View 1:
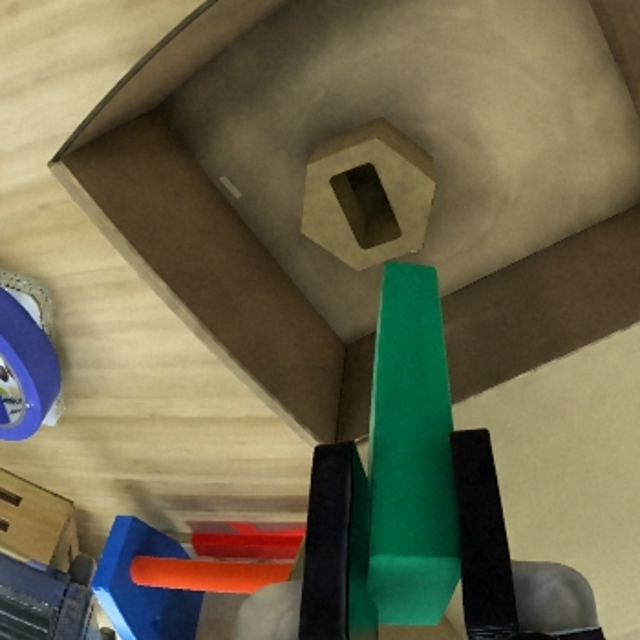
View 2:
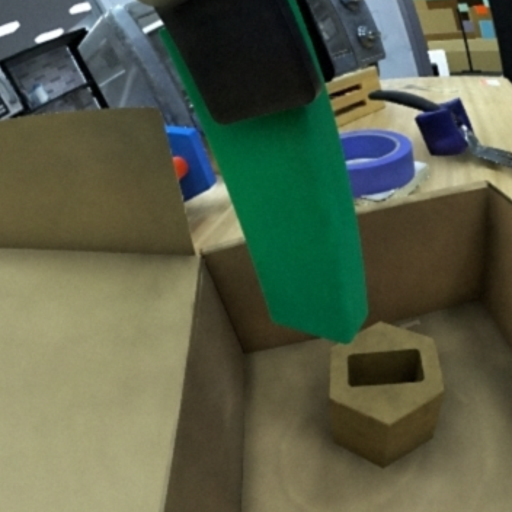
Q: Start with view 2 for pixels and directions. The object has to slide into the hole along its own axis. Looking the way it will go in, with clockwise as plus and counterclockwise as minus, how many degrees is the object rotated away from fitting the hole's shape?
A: +28°
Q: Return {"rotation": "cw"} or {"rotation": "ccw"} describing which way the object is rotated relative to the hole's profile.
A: {"rotation": "cw"}
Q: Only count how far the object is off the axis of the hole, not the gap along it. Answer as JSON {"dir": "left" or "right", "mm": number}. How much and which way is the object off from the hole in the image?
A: {"dir": "left", "mm": 21.6}
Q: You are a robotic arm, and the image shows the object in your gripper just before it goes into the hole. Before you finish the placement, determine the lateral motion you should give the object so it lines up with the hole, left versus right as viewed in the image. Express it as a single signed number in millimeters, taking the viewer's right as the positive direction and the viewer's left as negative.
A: +21.6 mm
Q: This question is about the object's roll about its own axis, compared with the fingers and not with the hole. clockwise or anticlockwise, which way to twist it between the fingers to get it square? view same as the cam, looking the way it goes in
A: anticlockwise
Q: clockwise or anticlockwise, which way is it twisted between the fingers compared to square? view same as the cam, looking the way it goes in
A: clockwise
